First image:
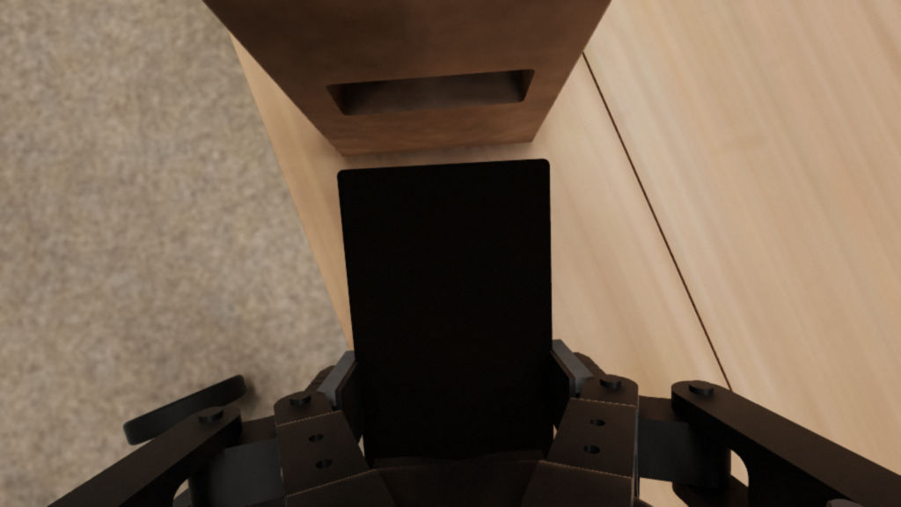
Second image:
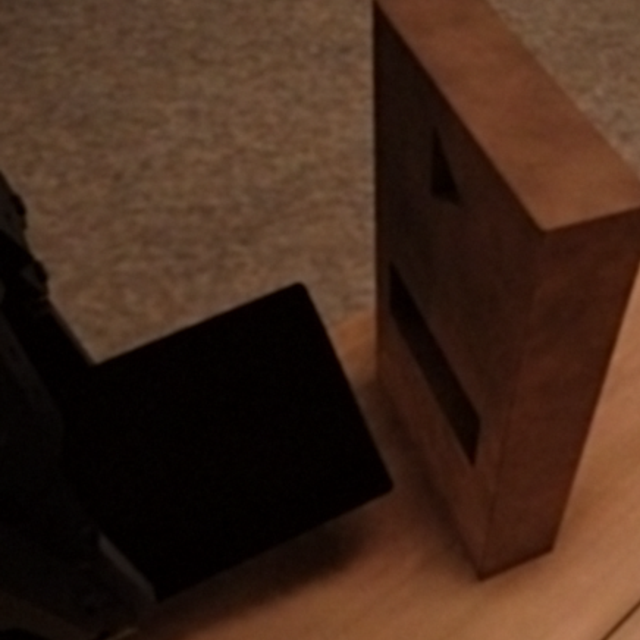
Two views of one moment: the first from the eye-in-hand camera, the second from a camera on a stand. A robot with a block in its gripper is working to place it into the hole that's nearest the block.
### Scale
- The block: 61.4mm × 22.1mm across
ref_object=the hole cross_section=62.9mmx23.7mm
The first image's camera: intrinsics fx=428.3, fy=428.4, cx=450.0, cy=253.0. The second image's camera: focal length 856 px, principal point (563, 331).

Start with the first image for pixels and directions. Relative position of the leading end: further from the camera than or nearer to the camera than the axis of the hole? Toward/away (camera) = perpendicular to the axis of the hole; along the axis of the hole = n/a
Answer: nearer
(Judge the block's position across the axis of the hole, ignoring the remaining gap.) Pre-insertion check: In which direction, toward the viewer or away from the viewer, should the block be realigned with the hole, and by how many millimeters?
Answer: Away from the viewer, 4.7 mm
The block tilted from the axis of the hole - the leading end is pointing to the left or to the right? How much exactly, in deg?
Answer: 1 degree right
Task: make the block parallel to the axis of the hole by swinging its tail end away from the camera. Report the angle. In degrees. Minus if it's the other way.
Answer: -14
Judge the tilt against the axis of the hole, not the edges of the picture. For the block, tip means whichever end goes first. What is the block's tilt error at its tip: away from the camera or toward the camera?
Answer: The tip is off by 14° toward the camera.
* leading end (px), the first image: (443, 165)
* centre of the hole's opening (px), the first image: (432, 94)
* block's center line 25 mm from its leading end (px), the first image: (447, 245)
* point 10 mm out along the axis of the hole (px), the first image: (434, 124)
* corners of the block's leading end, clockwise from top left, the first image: (335, 169), (551, 157), (535, 161), (351, 171)
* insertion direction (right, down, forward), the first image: [-0.08, -0.99, 0.07]
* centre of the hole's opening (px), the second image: (430, 360)
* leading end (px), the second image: (347, 380)
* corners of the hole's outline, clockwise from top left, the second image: (389, 258), (481, 420), (474, 470), (389, 312)
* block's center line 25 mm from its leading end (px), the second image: (257, 420)
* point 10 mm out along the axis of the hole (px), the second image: (397, 370)
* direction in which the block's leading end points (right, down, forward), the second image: [0.89, -0.40, 0.22]
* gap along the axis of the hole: 24.7 mm
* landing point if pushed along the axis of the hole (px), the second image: (433, 354)
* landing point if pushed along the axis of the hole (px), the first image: (437, 87)
